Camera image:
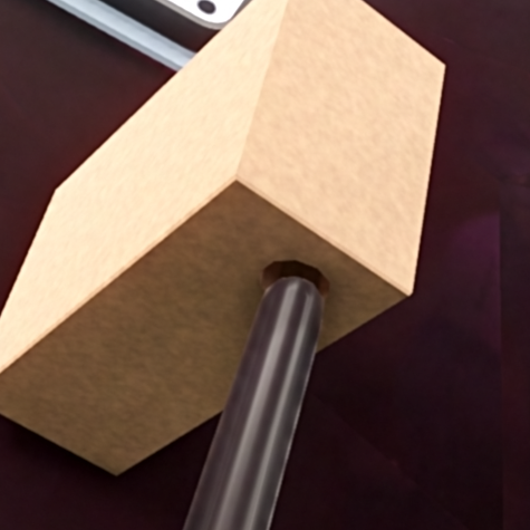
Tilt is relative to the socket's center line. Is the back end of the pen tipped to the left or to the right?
left
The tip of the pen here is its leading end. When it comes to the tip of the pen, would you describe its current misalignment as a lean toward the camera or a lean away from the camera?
Away
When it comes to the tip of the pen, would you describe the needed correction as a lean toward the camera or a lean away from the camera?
Toward
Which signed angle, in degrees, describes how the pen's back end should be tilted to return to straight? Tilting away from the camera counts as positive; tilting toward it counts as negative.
+12°
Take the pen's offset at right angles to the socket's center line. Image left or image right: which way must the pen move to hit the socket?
Image left
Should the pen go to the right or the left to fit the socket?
It should go to the left.
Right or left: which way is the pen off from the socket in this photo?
It's off to the right.
